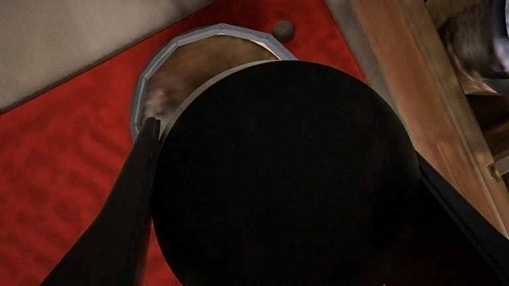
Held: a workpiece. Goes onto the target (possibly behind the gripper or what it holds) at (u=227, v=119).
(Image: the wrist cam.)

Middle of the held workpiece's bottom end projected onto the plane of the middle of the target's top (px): x=264, y=172
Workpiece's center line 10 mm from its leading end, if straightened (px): x=285, y=193
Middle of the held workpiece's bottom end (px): x=277, y=185

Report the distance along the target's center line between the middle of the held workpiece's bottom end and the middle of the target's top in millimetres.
Hard to tell when looking along the axis: about 9 to 24 mm. A look from the side would help.

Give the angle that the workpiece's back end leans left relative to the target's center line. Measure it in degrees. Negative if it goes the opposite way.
-4

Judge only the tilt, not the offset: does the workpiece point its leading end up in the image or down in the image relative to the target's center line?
Up
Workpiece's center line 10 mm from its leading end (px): x=289, y=196

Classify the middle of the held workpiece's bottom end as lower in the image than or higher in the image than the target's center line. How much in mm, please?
Lower, 12.5 mm

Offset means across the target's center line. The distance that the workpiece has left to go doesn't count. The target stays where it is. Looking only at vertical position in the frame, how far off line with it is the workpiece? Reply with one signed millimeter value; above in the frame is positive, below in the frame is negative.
-12.5 mm
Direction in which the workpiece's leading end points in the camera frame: [-0.17, -0.13, 0.98]

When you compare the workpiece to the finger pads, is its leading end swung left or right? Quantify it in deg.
Left, 2°
